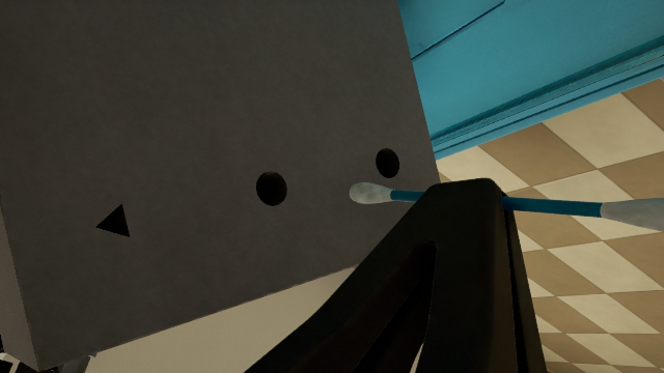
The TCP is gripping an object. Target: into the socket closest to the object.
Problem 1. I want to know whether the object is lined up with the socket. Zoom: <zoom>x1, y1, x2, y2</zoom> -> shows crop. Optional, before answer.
<zoom>200, 110, 450, 360</zoom>
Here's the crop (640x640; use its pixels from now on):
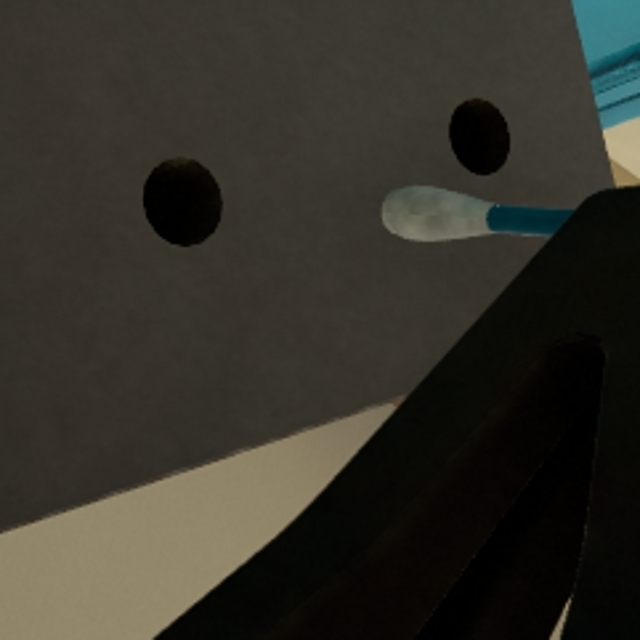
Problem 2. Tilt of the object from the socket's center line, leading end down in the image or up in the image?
up
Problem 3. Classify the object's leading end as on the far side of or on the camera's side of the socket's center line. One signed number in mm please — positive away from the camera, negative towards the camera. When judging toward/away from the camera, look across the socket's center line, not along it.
5
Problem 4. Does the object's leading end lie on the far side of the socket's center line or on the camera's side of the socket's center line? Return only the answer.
far side
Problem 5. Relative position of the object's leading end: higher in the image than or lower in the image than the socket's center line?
lower
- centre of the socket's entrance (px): x=183, y=201
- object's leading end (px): x=389, y=211
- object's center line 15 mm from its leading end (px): x=501, y=219
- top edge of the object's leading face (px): x=386, y=188
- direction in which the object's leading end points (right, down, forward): [-0.58, -0.04, 0.81]
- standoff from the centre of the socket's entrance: 27 mm
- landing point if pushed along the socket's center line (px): x=236, y=245
